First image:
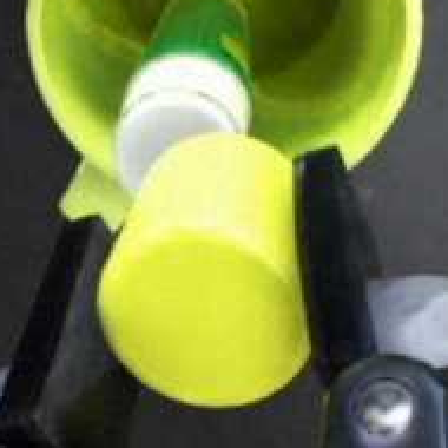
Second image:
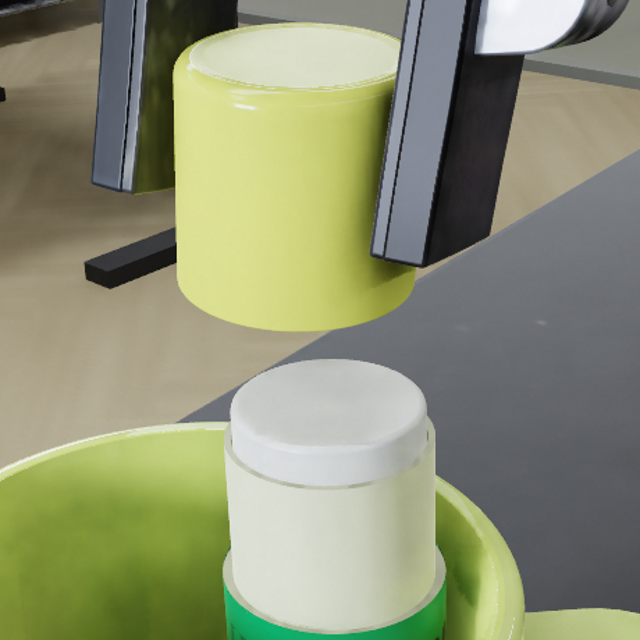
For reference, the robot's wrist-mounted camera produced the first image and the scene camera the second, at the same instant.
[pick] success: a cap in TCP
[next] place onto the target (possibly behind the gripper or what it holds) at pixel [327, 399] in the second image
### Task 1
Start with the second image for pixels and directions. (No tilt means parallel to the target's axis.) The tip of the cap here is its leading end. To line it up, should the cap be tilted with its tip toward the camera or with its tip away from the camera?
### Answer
Tilt it 4° with its tip toward the camera.

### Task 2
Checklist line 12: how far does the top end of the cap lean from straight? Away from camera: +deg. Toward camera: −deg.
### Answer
-4°
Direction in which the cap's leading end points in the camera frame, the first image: [0.17, -0.31, 0.93]
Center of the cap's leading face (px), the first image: [225, 212]
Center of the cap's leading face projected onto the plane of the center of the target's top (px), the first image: [227, 179]
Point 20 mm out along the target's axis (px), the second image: [323, 253]

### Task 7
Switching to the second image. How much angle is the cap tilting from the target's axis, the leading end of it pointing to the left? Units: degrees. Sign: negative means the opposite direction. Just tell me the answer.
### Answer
3
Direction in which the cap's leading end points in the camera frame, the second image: [0.03, 0.88, 0.47]
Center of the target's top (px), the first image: [175, 161]
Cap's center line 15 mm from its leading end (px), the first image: [215, 261]
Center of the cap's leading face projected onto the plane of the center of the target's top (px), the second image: [298, 365]
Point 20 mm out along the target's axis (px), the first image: [163, 213]

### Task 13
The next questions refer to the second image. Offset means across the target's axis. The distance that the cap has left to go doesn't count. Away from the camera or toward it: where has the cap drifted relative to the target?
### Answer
Away from it

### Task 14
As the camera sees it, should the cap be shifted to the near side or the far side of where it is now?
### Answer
the near side
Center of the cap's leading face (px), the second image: [295, 275]
